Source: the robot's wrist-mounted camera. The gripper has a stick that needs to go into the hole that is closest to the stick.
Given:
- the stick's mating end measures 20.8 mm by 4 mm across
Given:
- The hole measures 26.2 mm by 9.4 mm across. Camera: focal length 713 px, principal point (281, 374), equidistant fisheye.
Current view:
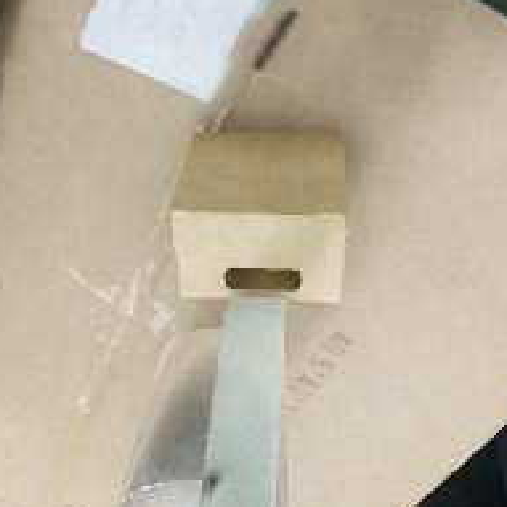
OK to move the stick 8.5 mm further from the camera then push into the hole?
No. That move goes the wrong way. Turn the stick 6° clockwise, as seen from its back end. Shift the stick 8.5 mm nearer to the camera. Then guide it straight in.
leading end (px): (255, 300)
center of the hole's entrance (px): (262, 279)
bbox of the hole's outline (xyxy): [223, 267, 301, 291]
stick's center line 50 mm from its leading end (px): (243, 414)
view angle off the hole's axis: 39°
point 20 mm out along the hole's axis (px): (258, 319)
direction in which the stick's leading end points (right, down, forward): [0.05, -0.74, 0.68]
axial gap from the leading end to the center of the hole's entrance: 1.5 mm
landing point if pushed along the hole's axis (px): (256, 298)
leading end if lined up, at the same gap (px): (262, 282)
